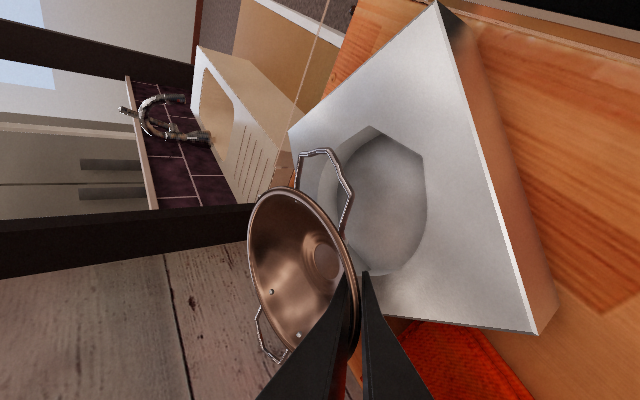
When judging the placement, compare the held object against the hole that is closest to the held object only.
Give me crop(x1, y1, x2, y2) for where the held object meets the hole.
crop(200, 30, 570, 400)
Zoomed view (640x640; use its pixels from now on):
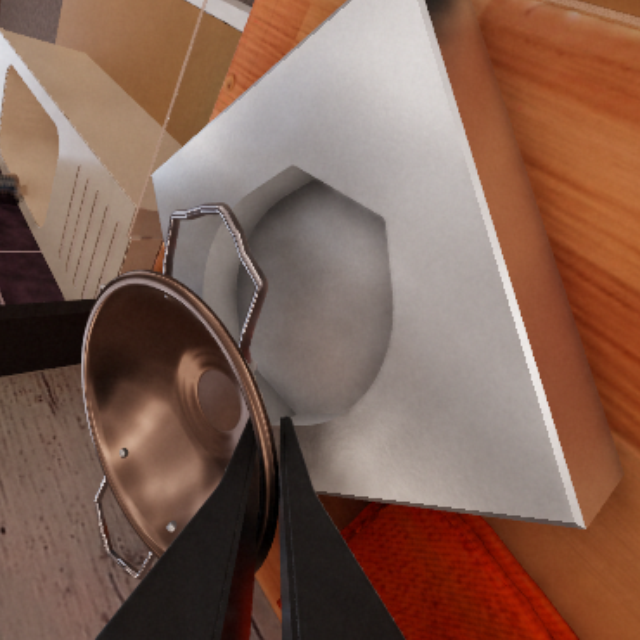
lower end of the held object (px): (220, 399)
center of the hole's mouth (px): (278, 303)
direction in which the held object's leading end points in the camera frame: [0.76, -0.15, 0.64]
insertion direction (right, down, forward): [0.78, -0.06, 0.62]
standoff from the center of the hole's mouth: 15.1 mm
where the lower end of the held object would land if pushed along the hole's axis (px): (250, 391)
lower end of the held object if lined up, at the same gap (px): (247, 306)
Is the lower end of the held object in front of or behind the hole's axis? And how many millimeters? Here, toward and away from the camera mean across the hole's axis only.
23.7 mm behind
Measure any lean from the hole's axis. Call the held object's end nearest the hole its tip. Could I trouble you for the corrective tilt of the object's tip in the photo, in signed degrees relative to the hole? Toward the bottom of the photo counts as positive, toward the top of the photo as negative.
+5°
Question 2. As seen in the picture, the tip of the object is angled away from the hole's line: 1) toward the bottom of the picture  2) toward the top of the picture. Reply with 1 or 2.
2
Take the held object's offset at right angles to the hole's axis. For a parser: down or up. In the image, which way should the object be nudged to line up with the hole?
up
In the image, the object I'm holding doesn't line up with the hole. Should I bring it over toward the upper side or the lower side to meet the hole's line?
upper
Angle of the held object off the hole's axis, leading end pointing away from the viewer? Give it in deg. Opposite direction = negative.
1
